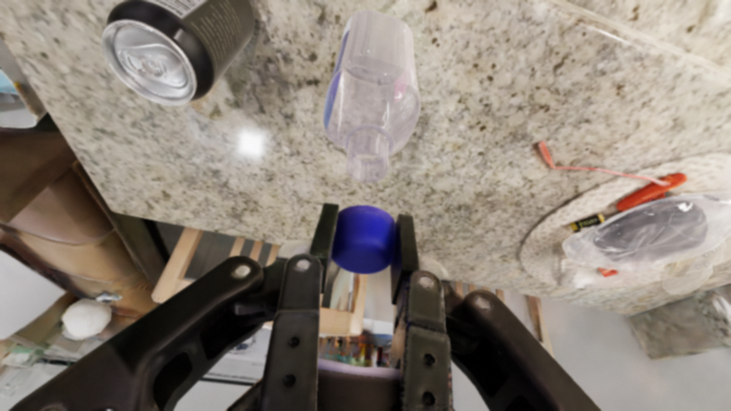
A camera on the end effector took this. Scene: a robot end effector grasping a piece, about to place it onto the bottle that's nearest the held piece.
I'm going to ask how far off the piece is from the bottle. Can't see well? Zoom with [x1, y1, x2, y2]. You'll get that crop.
[260, 120, 420, 280]
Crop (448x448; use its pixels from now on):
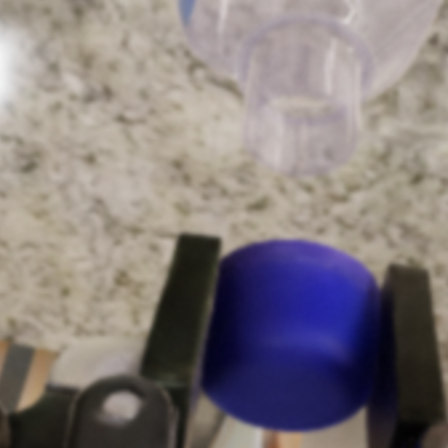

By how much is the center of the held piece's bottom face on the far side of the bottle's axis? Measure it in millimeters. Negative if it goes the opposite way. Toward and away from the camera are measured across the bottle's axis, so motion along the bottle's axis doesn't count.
-1.7

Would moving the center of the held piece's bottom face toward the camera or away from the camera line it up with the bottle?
away

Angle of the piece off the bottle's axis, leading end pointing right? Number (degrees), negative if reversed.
1
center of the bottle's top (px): (299, 135)
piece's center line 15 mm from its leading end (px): (286, 368)
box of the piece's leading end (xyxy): [207, 238, 380, 344]
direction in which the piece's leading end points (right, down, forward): [0.08, -0.75, 0.65]
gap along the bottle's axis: 43.2 mm
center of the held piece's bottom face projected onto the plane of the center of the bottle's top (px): (306, 129)
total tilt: 1°
